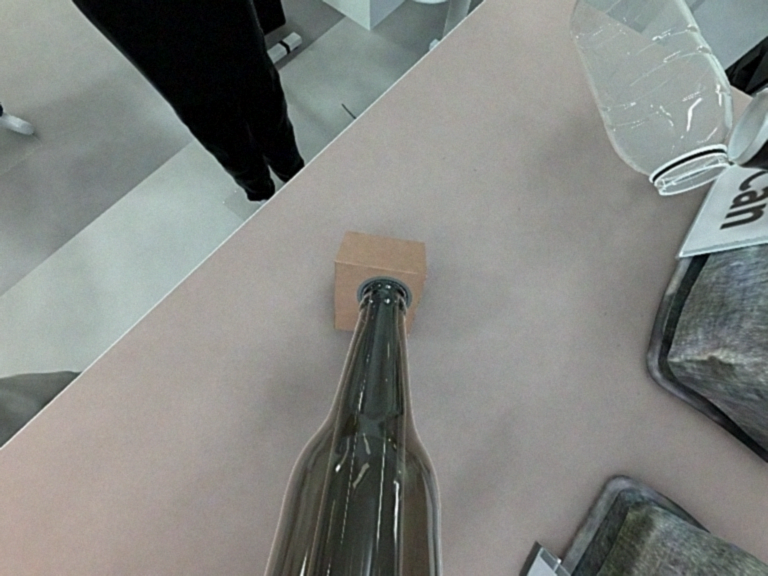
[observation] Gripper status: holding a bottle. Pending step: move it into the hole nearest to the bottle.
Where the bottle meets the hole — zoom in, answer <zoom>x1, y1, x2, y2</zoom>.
<zoom>210, 190, 500, 480</zoom>
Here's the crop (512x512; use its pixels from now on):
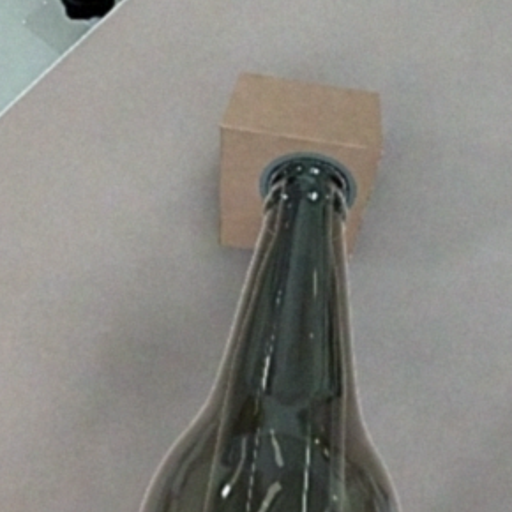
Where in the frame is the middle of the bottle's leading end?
(308, 185)
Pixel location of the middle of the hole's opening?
(307, 190)
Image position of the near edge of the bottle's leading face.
(311, 158)
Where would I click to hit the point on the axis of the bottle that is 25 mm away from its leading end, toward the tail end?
(301, 246)
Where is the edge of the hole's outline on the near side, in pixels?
(311, 157)
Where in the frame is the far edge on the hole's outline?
(304, 219)
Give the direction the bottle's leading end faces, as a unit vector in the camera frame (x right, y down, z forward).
[0.08, -0.72, 0.69]
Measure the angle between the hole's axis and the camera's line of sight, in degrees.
43
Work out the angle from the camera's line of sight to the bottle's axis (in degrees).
48
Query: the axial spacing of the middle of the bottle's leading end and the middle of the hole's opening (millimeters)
4.4
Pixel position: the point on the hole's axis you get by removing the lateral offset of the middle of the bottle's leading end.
(306, 199)
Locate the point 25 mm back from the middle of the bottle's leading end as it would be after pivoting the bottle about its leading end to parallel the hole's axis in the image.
(301, 242)
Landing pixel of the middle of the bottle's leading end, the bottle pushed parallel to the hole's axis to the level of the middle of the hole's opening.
(309, 176)
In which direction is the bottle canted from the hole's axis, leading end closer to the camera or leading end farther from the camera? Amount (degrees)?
5 degrees closer
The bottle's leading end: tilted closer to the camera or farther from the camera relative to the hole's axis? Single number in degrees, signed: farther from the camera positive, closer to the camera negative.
-5
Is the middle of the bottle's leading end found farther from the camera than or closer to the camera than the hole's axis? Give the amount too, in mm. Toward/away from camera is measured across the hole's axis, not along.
6.6 mm closer
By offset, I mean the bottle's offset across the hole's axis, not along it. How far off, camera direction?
6.6 mm too close to the camera.
